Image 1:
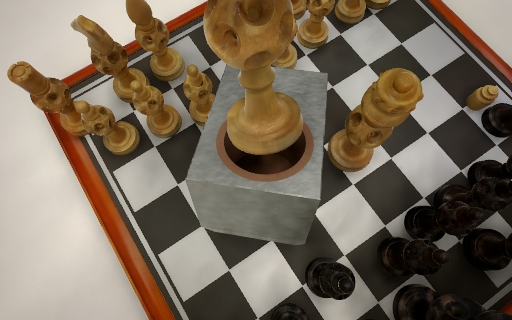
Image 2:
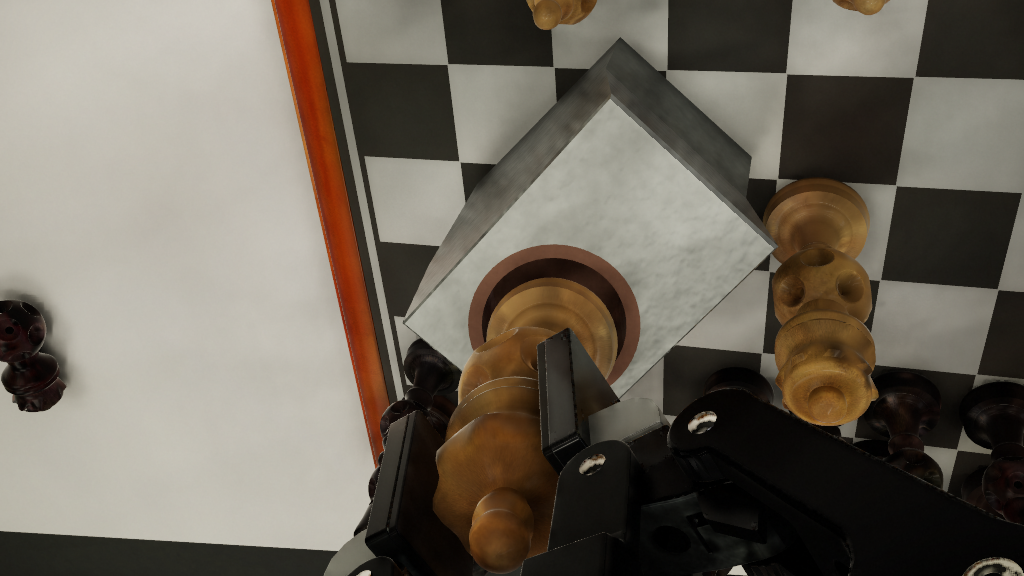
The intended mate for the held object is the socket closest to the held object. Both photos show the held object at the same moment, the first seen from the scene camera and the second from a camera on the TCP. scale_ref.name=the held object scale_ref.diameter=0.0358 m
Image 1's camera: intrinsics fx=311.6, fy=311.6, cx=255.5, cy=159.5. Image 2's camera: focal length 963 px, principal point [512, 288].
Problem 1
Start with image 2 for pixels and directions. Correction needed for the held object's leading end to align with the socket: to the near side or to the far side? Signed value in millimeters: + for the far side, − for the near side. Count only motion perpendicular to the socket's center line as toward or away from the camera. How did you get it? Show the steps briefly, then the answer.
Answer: Image 2: leading end at [552, 340], socket at [553, 326]
Image 1: leading end at [265, 128], socket at [264, 140]
Let g be the gap along the axis, d the offset away from image 2's camera, and s the offset to the right in image 2
s ≈ -0.2 mm
In image 2 it looks 3.7 mm out along the axis: 0.37 g + 0.93 d = 3.7
In image 1 it looks 5.8 mm out along the axis: 0.63 g - 0.66 d + 0.41 s = 5.8
Solving: g = 9.5 mm, d = 0.2 mm
So: -0.2

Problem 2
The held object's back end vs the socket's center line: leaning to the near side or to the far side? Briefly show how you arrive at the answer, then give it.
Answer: Leading end at [552, 340]
50 mm back along its center line: [528, 395]
If it were straight, that would be at [547, 425]
The difference has a component of 27.3 px to the near side
At about 4.0 px/mm, that's 27.3 / 4.0 = 6.8 mm
Its back end leans asin(6.8 / 50) = 8° that way, so its leading end points to the far side
So: Near side

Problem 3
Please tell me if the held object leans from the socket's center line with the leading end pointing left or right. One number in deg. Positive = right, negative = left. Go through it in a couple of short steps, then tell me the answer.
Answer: Leading end at [552, 340]
50 mm back along its center line: [528, 395]
If it were straight, that would be at [547, 425]
The difference has a component of 20.4 px left
At about 4.45 px/mm, that's 20.4 / 4.45 = 4.6 mm
Its back end leans asin(4.6 / 50) = 5° that way, so its leading end points right
So: 5
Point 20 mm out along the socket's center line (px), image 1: [266, 111]
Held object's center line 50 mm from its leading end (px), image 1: [248, 27]
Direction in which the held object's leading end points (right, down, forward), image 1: [0.14, 0.64, 0.76]
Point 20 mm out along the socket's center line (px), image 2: [552, 355]
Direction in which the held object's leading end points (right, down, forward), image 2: [0.15, -0.20, 0.97]
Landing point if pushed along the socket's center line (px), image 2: [553, 327]
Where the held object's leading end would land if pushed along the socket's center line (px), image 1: [264, 140]
